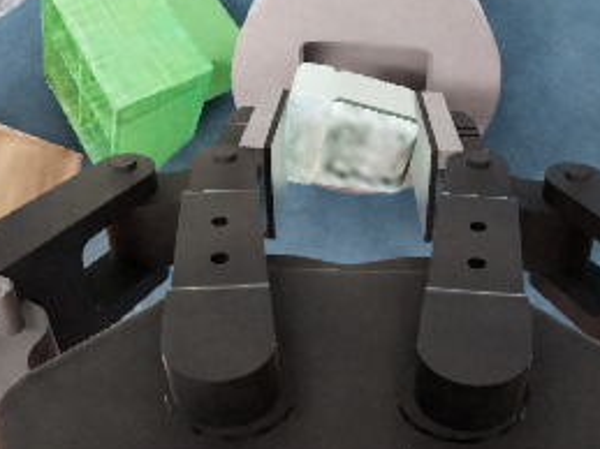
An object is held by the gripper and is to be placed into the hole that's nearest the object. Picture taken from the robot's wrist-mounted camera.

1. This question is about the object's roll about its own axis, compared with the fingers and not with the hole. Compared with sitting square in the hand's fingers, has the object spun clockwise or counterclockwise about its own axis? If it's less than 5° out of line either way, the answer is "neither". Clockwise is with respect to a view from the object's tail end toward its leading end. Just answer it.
Clockwise
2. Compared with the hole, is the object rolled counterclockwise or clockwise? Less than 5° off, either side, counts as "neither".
Clockwise
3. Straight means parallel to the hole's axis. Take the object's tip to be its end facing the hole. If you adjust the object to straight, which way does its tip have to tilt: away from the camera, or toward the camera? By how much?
Toward the camera, 4 degrees
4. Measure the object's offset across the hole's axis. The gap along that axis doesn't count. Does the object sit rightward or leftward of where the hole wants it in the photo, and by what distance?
Leftward, 4.4 mm
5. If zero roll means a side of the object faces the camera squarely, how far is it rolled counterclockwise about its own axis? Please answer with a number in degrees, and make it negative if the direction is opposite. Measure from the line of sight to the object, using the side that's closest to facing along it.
-11
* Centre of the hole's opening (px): [366, 89]
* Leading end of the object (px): [349, 112]
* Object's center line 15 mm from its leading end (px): [349, 140]
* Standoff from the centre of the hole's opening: 0.0125 m
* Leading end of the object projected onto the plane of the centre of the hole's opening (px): [350, 89]
